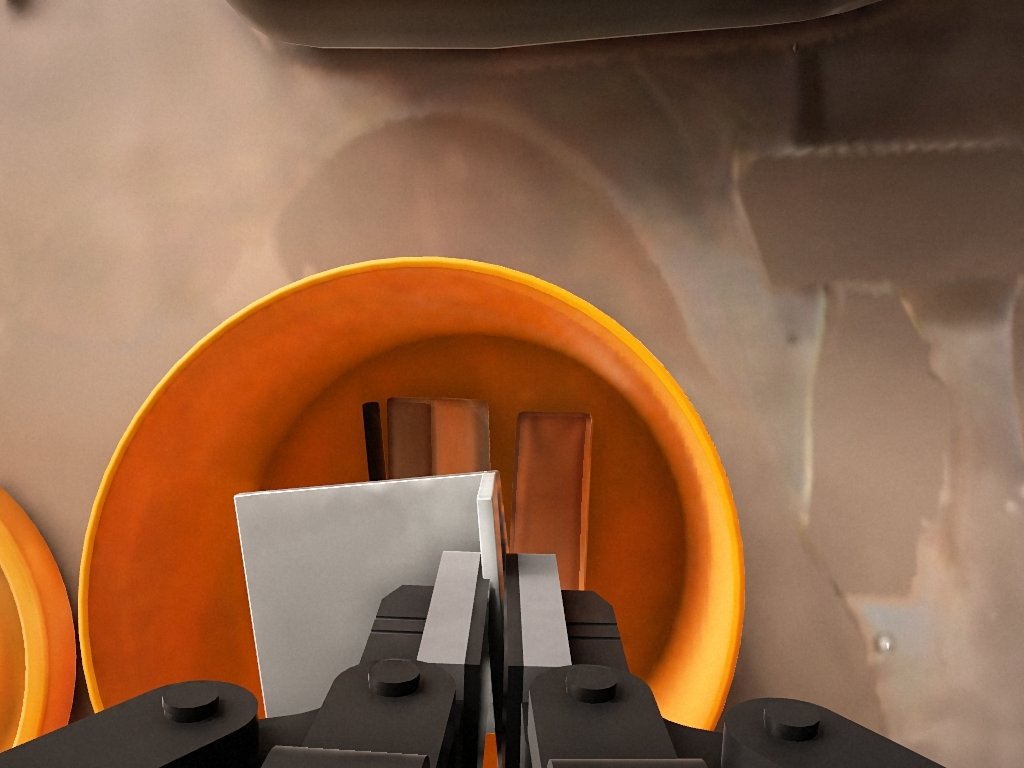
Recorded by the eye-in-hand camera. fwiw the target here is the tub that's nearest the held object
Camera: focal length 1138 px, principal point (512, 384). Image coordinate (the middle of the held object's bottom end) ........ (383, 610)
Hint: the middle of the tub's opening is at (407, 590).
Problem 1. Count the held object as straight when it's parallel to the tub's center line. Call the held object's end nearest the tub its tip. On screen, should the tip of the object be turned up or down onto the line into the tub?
down
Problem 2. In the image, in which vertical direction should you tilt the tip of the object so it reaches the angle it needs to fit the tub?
Down
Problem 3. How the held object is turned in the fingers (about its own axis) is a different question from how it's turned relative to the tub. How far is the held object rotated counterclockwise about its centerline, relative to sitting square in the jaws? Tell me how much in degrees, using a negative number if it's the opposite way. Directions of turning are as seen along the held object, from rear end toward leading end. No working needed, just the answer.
9
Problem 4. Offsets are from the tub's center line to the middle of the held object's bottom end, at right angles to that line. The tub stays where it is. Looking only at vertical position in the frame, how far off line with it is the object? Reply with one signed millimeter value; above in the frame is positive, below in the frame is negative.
-1 mm
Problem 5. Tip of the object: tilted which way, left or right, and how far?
4° to the left
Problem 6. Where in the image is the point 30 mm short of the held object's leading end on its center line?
(352, 656)
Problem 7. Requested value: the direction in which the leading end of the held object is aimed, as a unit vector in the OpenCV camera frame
[0.01, 0.00, 1.00]
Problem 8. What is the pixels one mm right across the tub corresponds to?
5.9
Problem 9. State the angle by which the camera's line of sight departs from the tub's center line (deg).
12°
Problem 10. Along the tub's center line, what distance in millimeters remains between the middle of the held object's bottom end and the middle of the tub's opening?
Can't tell exactly when looking along the axis: about 4 to 25 mm. A look from the side would settle it.
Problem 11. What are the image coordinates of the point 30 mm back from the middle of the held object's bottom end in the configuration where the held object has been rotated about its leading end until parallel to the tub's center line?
(336, 640)
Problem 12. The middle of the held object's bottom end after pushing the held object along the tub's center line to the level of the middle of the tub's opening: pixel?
(404, 596)
